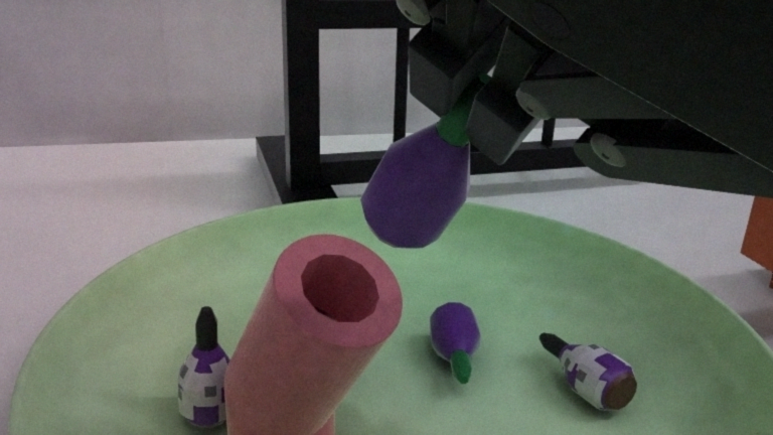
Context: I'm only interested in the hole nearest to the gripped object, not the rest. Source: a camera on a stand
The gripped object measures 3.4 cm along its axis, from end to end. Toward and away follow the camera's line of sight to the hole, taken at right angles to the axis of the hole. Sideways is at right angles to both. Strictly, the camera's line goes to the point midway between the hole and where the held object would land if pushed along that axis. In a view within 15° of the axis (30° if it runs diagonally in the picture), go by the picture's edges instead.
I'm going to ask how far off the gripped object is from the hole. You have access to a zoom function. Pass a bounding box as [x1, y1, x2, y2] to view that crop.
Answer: [130, 5, 560, 435]
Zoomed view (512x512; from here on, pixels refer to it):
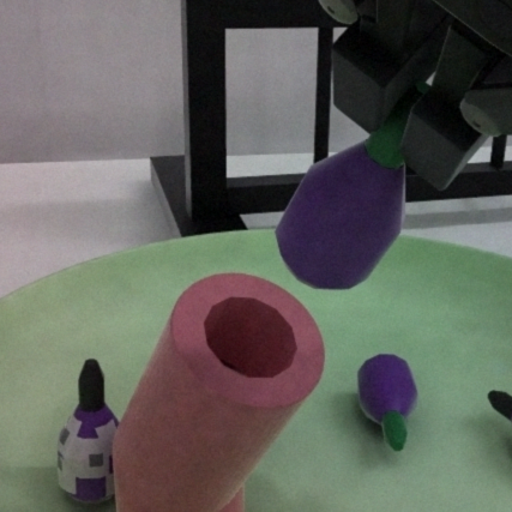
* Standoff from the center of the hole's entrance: 28.0 mm
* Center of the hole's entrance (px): [251, 336]
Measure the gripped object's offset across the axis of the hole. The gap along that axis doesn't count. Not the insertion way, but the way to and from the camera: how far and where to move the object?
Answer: 5.2 mm farther from the camera
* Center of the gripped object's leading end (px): [314, 262]
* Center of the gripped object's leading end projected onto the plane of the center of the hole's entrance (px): [251, 363]
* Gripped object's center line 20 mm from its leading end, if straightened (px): [373, 168]
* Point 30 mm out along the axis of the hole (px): [317, 225]
